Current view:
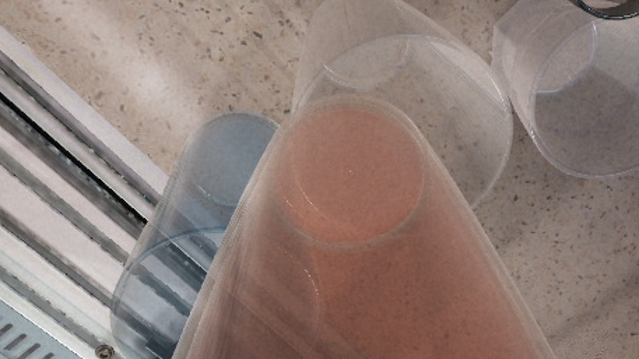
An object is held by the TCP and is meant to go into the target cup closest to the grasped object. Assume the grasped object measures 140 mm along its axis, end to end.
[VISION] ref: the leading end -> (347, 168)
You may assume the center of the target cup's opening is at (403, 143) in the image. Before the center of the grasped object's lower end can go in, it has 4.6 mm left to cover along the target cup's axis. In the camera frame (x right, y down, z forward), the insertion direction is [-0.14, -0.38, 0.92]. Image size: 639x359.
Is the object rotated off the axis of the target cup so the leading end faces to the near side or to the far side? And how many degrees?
far side, 1°
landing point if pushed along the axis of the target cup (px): (346, 162)
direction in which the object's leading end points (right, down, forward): [-0.07, -0.38, 0.92]
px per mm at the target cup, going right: 2.7
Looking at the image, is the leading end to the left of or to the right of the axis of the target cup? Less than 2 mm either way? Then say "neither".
left
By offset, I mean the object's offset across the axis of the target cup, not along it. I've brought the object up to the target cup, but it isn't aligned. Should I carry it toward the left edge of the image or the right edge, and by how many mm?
The right edge, 22.0 mm
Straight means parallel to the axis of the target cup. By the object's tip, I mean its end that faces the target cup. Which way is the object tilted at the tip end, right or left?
Right
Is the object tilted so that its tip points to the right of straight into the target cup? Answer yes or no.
yes
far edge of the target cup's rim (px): (428, 230)
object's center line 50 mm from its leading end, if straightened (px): (364, 248)
